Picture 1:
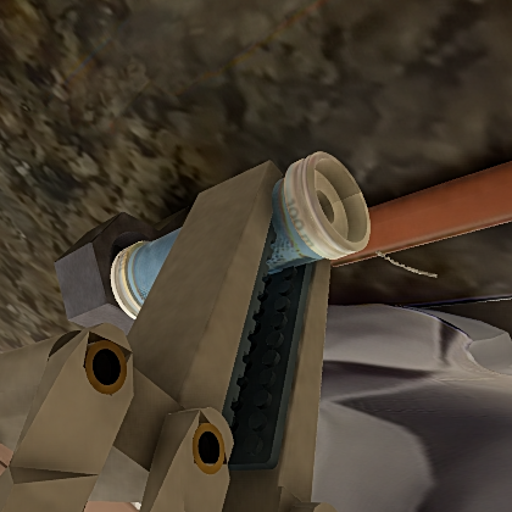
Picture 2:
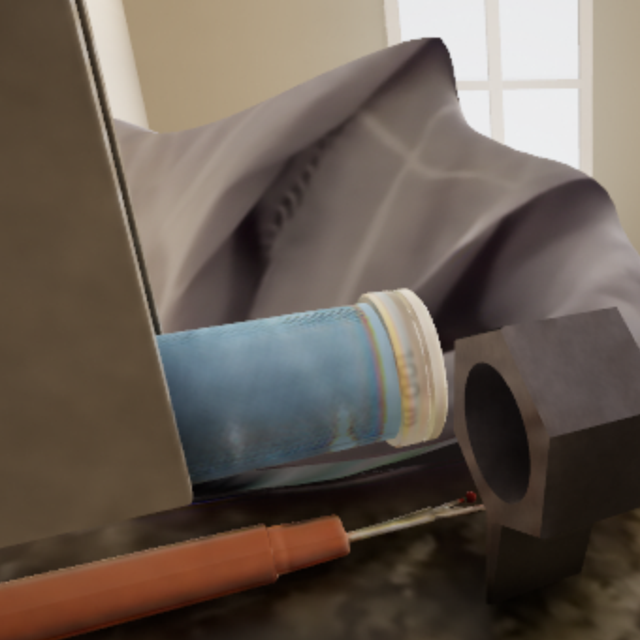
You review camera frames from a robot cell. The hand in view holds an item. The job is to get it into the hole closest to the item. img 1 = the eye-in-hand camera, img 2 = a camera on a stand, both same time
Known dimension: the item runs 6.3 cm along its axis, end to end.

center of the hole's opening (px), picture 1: (139, 266)
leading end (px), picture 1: (139, 284)
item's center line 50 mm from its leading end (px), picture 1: (295, 219)
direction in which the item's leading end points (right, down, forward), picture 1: [-0.64, 0.34, 0.68]
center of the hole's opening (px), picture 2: (494, 433)
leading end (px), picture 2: (420, 364)
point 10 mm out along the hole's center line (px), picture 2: (433, 448)
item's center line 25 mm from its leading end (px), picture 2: (222, 401)
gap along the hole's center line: 11.8 mm
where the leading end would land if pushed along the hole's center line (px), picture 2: (499, 349)
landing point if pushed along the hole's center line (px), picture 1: (113, 296)

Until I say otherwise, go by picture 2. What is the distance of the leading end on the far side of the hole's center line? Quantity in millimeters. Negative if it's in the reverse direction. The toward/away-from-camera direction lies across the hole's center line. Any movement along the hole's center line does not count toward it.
-8.1

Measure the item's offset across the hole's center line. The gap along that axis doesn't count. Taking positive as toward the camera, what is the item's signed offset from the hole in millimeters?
+8.1 mm
